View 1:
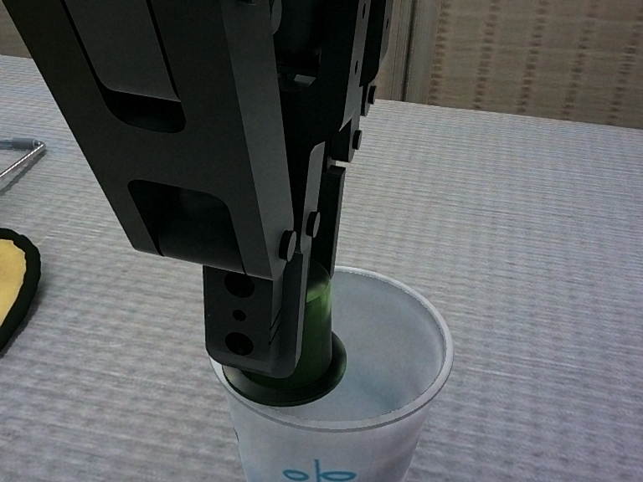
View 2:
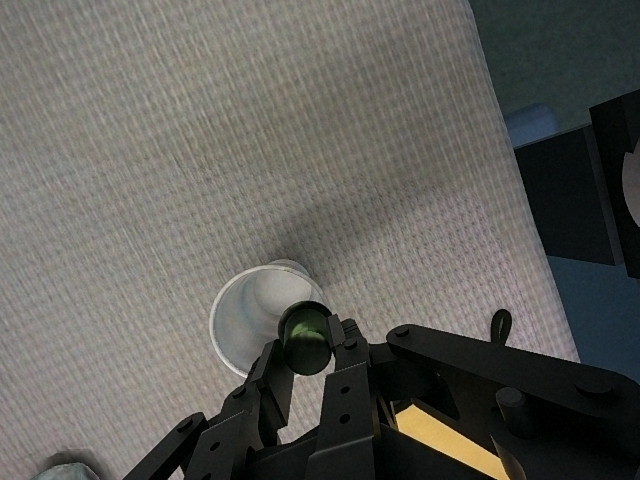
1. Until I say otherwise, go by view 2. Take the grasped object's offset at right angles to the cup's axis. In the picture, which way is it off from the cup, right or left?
right

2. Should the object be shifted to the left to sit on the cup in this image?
Yes

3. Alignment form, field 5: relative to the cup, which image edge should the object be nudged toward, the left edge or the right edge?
Left edge
